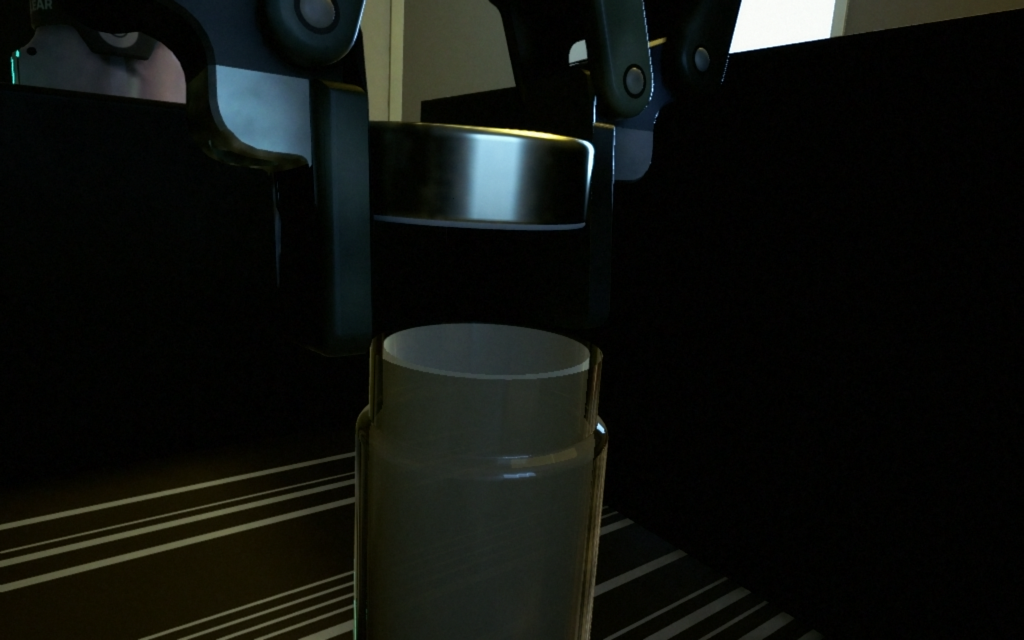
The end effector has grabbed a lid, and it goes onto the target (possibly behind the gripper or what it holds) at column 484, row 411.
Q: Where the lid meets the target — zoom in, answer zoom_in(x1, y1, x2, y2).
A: zoom_in(260, 90, 810, 640)
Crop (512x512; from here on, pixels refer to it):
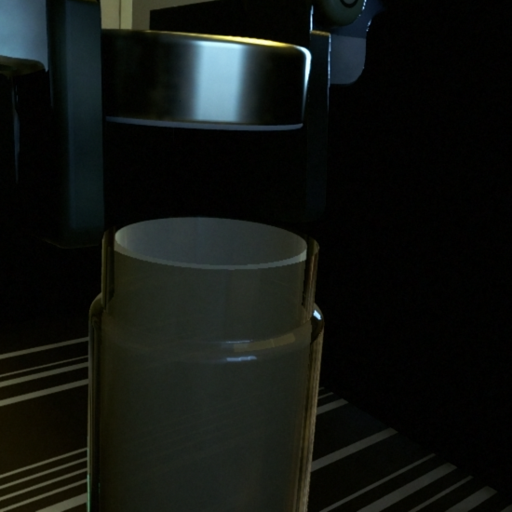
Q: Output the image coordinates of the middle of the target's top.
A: (208, 299)
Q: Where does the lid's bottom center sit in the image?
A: (183, 118)
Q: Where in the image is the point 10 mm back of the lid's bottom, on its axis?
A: (186, 62)
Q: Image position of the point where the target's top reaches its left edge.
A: (94, 295)
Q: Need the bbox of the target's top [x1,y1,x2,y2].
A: [93, 266, 321, 346]
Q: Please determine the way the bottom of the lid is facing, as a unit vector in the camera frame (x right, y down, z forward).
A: [-0.07, 0.97, 0.22]
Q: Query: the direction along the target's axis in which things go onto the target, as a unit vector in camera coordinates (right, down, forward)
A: [-0.06, 0.98, 0.20]
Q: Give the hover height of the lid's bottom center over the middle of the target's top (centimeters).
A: 3.34 cm
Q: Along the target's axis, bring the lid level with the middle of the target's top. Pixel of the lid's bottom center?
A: (176, 289)
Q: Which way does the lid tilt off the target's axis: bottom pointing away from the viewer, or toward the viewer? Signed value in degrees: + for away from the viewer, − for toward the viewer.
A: 1
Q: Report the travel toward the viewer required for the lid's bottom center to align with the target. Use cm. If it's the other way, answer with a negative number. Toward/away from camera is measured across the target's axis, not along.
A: 0.47
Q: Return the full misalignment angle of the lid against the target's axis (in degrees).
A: 1°
